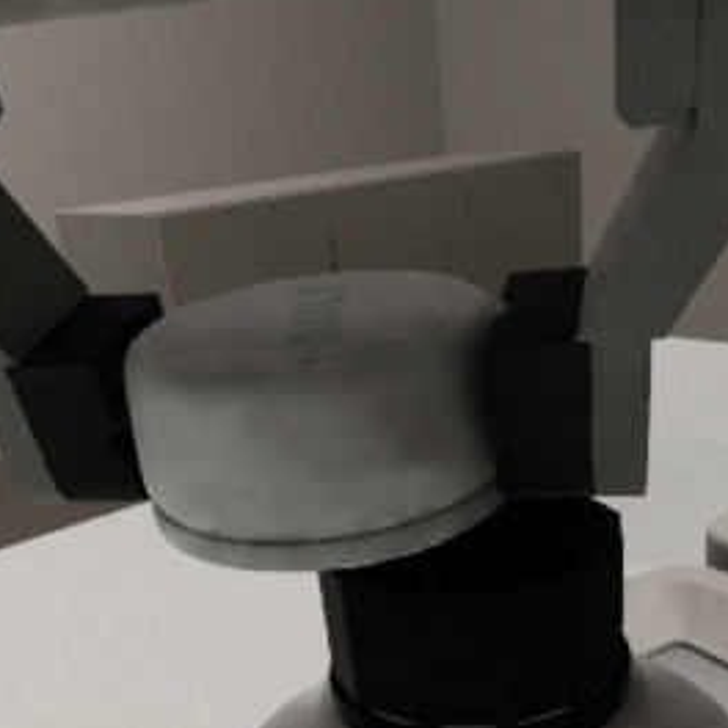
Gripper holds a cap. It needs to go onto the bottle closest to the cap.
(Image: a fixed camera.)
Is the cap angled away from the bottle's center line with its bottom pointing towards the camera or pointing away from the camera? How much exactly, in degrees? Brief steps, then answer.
If it were straight, the cap would be seen about 72° from end-on
It's seen about 67° from end-on
Its back end leans 72 - 67 = 5° towards the camera, so its bottom points away from the camera
Answer: away, 5°
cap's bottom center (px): [338, 486]
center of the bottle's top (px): [468, 533]
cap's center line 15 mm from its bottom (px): [315, 351]
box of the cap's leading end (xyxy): [156, 419, 519, 575]
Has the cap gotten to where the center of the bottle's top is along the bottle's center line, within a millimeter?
no
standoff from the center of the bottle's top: 6.0 mm
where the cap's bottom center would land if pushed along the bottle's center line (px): [345, 537]
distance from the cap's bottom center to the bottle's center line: 14.2 mm
